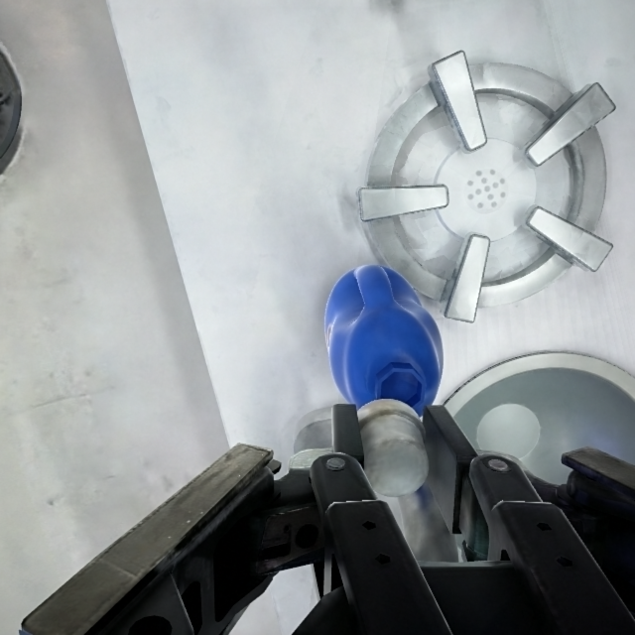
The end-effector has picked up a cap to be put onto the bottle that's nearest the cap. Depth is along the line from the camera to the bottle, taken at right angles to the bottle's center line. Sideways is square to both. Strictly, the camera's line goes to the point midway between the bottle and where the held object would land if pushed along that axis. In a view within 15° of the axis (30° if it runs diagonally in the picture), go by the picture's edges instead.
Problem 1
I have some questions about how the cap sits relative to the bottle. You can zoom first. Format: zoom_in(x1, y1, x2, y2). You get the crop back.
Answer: zoom_in(300, 290, 470, 460)
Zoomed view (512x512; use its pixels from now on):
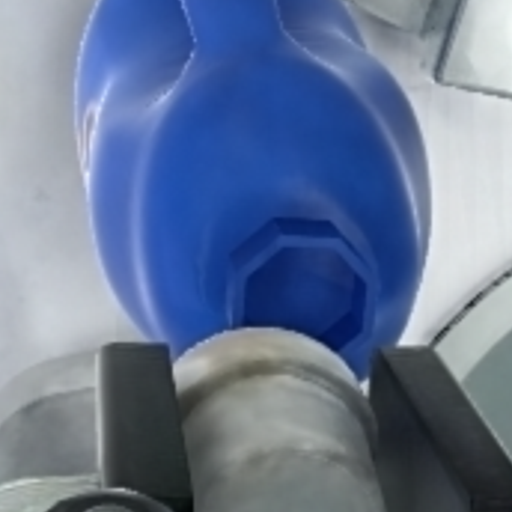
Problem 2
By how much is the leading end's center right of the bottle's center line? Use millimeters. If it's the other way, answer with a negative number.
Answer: -10.7
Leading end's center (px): [256, 430]
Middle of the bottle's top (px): [305, 305]
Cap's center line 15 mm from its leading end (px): [276, 494]
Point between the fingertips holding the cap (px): [263, 429]
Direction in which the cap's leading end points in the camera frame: [-0.01, -0.22, 0.98]
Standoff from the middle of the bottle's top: 31.4 mm
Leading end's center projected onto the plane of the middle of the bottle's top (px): [224, 326]
